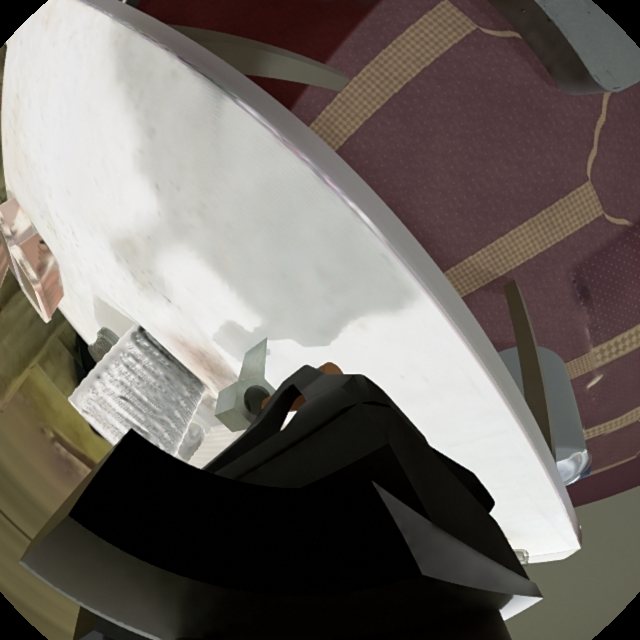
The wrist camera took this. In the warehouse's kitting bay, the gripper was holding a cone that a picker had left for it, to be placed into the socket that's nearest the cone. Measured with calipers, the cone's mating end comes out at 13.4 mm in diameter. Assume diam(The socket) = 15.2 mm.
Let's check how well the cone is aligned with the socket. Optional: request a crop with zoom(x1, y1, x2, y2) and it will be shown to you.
zoom(230, 350, 330, 450)
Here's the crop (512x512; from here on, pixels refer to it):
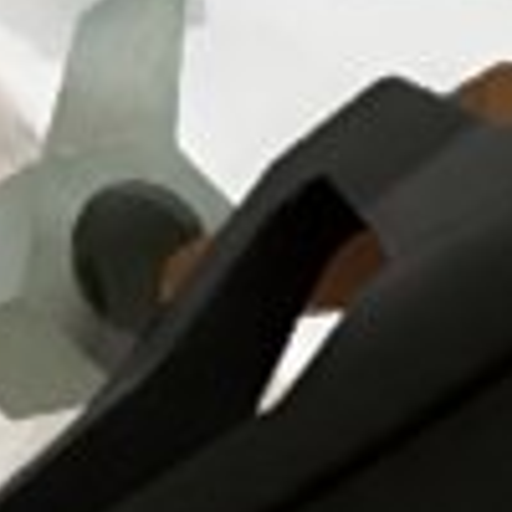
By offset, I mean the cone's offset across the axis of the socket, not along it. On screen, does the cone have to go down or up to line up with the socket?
Up
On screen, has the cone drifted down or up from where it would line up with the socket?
Down
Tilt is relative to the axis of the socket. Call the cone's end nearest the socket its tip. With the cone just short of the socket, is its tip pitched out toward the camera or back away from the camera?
Out toward the camera
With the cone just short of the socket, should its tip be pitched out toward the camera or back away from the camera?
Back away from the camera
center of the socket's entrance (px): (143, 258)
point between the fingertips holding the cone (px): (422, 184)
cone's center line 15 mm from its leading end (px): (305, 252)
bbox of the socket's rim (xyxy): [69, 179, 214, 338]
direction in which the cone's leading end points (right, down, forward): [-0.79, 0.41, 0.45]
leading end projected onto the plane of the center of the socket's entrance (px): (159, 303)
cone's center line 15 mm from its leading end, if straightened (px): (272, 264)
